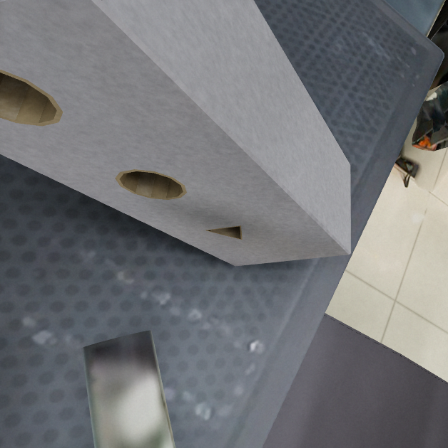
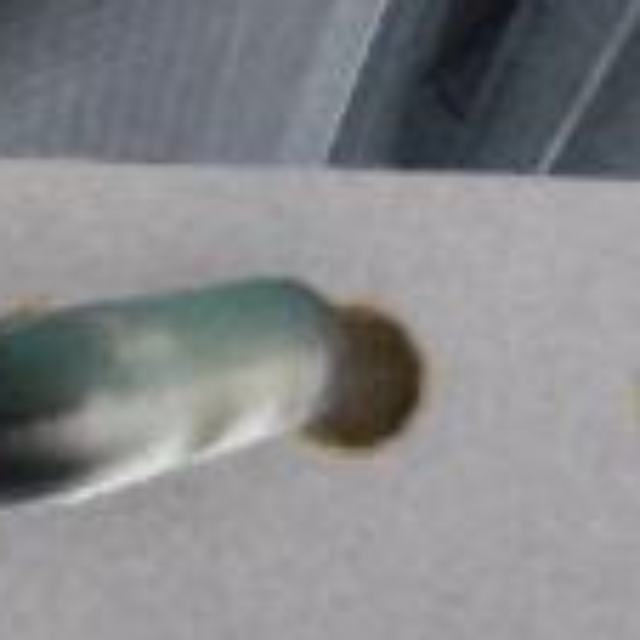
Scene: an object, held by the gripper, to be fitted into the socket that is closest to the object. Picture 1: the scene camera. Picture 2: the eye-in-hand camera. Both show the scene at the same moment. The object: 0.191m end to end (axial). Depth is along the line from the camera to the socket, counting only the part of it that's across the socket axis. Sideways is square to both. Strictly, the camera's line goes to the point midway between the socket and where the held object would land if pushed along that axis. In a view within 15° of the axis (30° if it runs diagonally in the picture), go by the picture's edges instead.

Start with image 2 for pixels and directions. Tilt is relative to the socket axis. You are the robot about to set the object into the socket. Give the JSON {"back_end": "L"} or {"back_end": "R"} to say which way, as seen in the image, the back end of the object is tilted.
{"back_end": "L"}

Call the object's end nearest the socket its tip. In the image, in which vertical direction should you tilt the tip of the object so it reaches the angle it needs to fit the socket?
Down

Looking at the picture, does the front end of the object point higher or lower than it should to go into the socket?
higher
